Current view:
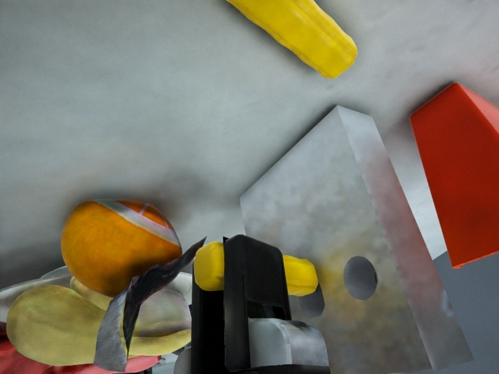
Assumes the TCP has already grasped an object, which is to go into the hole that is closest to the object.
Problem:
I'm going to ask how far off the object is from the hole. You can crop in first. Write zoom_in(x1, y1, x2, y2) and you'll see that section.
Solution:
zoom_in(240, 220, 380, 360)
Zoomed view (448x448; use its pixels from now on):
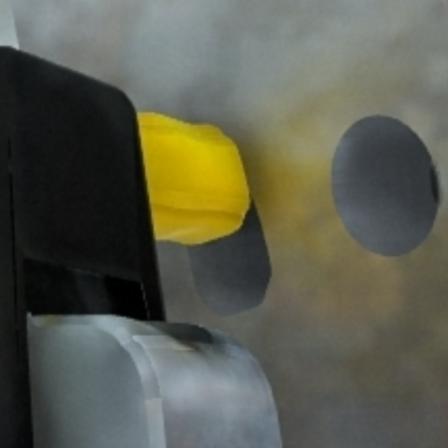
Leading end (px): [211, 185]
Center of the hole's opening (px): [224, 247]
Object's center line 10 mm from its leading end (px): [163, 179]
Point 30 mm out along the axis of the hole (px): [20, 260]
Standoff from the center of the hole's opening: 1.8 mm
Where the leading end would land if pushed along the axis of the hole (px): [222, 185]
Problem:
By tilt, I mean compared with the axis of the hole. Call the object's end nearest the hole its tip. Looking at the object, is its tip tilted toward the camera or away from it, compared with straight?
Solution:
away
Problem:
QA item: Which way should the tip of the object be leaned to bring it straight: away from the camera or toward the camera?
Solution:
The tip should be leaned 14.7° toward the camera.
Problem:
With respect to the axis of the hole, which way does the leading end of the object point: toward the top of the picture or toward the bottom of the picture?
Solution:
Down
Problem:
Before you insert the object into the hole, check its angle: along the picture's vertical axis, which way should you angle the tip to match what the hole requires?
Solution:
Up
